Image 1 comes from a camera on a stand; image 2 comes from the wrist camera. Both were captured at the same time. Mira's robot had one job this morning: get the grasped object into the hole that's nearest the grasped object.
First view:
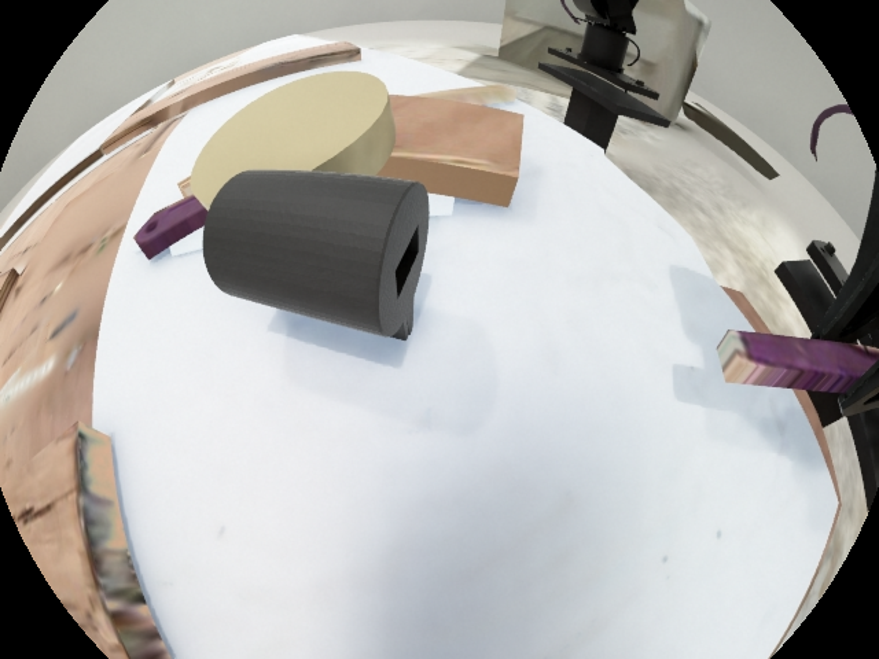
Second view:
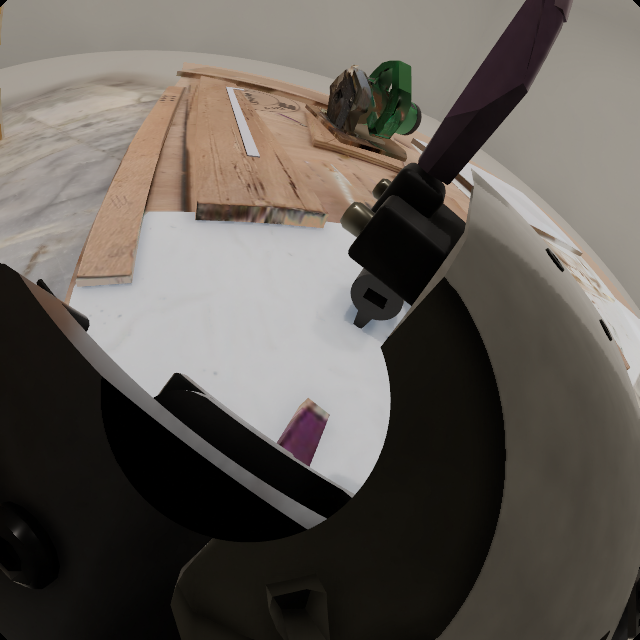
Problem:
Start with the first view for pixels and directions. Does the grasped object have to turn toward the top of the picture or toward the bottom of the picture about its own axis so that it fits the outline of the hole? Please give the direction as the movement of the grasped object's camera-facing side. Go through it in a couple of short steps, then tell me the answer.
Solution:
Across its leading end, its midline runs from [720, 338] to [732, 373]
Matched to the hole, that would run from [721, 337] to [730, 375]
So it's rolled about 8° toward the top of the picture
=> Down

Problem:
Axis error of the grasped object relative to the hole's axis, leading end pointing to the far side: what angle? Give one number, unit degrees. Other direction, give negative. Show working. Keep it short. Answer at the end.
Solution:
Leading end at [726, 355]
30 mm back along its center line: [785, 361]
If it were straight, that would be at [774, 372]
The difference has a component of 8.2 px to the near side
At about 1.97 px/mm, that's 8.2 / 1.97 = 4.2 mm
Its tail end leans asin(4.2 / 30) = 8° that way, so its leading end points to the far side
=> 8

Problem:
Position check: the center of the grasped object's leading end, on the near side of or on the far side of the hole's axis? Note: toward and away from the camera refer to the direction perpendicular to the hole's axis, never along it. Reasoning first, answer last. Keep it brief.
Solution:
The first view: leading end at [726, 355], hole at [408, 260]
The second view: leading end at [314, 409], hole at [375, 298]
Let g be the gap along the axis, d the offset away from the first view's camera, and s the offset downward in the first view
s ≈ 2.1 mm
In the first view it looks 96.5 mm out along the axis: 0.97 g + 0.24 d = 96.5
In the second view it looks -0.2 mm across the axis (right is positive): 0.61 d - 0.79 s = -0.2
Solving: g = 98.9 mm, d = 2.4 mm
=> Far side

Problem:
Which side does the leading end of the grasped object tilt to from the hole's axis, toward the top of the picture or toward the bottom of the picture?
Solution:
Down
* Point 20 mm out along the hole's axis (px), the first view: [488, 278]
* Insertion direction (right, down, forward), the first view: [-0.97, -0.24, 0.10]
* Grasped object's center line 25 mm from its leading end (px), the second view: [295, 446]
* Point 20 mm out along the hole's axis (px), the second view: [367, 314]
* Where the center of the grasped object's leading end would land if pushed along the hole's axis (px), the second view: [374, 301]
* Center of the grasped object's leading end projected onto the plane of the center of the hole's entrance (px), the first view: [408, 269]
